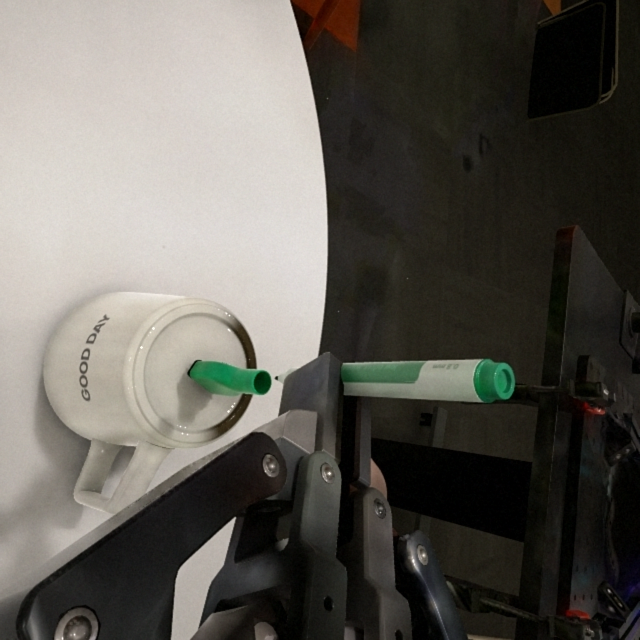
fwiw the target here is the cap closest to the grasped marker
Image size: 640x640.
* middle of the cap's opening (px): (262,382)
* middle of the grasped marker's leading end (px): (274,378)
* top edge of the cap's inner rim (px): (263,371)
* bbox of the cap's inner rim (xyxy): [253, 371, 271, 393]
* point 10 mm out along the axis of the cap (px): (277,383)
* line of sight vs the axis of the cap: 38°
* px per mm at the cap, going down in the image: 2.4
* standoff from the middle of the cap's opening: 15 mm
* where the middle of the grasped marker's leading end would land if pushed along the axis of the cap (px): (250,376)

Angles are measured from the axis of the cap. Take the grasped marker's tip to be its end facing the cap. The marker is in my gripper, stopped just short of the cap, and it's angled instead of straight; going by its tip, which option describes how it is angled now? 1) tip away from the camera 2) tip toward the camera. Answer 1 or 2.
1

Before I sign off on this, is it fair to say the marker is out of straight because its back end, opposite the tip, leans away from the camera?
No

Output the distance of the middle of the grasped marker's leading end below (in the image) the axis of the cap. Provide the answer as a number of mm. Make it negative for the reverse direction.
-2

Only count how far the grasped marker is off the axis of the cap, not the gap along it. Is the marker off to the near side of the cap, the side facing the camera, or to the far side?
near

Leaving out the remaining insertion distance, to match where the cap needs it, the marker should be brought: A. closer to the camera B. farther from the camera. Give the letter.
B

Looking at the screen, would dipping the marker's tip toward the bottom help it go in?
No

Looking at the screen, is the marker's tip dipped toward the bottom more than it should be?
Yes
